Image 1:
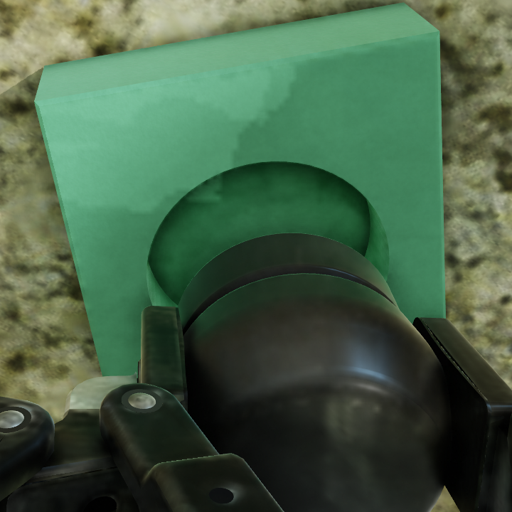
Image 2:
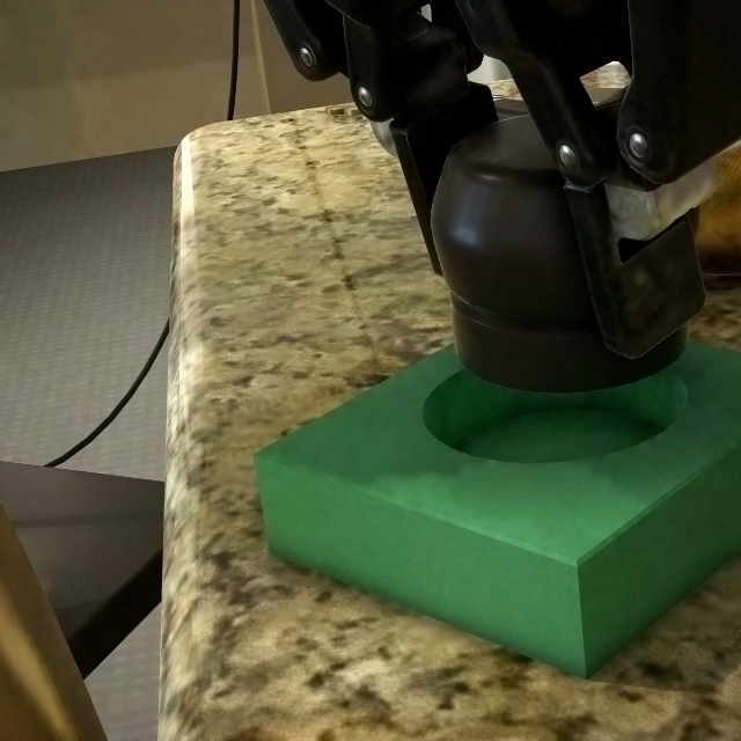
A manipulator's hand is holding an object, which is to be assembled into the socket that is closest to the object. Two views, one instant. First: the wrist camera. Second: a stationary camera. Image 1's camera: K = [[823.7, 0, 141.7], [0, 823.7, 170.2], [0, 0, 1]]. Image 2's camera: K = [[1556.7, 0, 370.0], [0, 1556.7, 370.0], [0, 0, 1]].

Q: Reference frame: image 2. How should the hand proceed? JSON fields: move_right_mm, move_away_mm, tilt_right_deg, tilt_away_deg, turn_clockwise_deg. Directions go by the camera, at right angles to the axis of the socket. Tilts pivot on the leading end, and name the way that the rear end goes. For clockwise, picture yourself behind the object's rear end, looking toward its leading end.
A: {"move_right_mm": -4.5, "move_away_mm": -7.2, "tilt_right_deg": -1, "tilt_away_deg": 1, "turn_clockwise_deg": 0}
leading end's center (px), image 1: x=283, y=327
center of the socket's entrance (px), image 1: x=268, y=272
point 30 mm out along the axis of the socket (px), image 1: x=293, y=359
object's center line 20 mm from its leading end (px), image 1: x=298, y=390
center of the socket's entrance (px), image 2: x=553, y=400
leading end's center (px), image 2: x=571, y=343
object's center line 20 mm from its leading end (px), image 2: x=566, y=251
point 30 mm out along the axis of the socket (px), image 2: x=541, y=261
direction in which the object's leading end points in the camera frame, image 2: [0.10, 0.90, 0.42]
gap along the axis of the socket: 0.91 cm
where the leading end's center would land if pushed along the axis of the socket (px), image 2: x=574, y=383
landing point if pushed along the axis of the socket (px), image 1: x=276, y=303
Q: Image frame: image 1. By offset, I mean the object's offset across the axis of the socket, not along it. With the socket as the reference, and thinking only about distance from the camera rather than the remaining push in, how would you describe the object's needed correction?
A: Closer to the camera
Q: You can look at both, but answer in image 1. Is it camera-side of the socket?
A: No.
